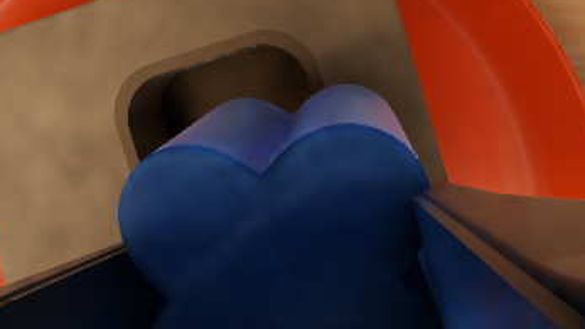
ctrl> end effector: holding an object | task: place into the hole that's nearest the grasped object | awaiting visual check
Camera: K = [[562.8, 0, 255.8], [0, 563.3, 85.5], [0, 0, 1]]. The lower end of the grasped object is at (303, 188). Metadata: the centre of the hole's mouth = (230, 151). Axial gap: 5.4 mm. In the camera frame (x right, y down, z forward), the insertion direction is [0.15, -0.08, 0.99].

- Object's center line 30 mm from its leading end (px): (286, 256)
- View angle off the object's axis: 17°
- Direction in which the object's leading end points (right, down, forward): [0.15, -0.11, 0.98]
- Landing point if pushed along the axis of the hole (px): (304, 181)
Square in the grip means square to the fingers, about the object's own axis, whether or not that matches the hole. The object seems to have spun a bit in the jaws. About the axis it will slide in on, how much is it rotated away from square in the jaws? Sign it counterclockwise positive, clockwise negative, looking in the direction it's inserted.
-6°
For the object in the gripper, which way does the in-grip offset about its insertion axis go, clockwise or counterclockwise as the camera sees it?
clockwise
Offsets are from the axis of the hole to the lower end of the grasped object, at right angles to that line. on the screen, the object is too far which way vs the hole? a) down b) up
a
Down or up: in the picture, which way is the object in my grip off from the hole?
down
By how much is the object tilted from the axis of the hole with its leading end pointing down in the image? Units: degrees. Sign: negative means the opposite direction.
-2
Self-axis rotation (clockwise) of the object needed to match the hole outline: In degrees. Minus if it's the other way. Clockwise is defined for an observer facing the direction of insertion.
-9
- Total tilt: 2°
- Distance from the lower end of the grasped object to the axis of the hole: 15.4 mm
